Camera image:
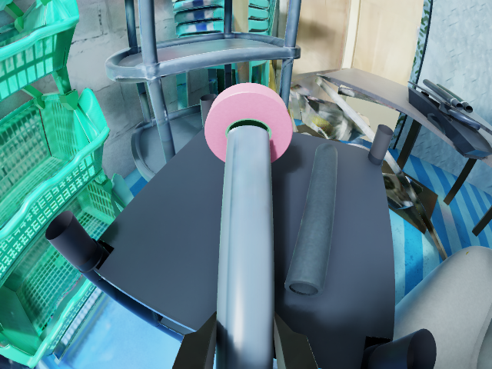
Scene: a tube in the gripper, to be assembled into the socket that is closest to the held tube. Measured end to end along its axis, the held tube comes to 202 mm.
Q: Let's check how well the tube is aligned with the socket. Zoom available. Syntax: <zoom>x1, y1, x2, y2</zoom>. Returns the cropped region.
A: <zoom>150, 80, 350, 280</zoom>
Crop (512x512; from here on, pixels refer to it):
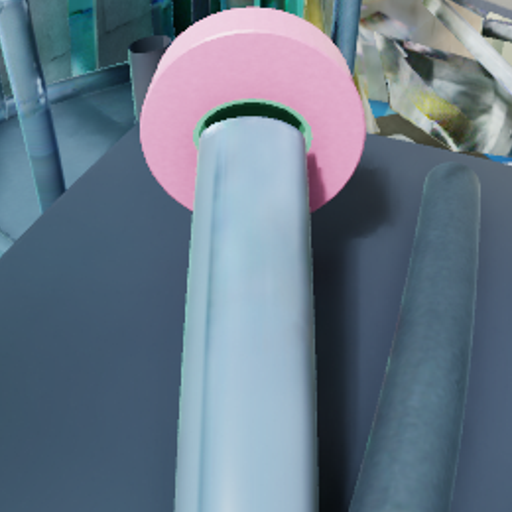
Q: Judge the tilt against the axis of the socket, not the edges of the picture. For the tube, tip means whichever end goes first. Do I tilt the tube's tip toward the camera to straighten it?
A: No.
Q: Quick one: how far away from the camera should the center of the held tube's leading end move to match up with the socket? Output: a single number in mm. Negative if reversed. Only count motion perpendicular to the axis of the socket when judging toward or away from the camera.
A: 1.9
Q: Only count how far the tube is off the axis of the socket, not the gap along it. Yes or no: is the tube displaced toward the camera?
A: Yes
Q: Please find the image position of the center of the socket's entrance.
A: (252, 138)
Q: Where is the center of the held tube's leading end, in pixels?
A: (252, 142)
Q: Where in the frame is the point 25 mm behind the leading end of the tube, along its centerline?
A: (251, 207)
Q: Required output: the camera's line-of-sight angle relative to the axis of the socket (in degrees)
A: 29
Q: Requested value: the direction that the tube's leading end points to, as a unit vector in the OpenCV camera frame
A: [0.02, -0.87, 0.49]
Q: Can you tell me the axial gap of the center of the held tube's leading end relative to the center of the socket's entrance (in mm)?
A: 6.5
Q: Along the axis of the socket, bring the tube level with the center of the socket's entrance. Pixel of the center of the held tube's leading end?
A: (252, 133)
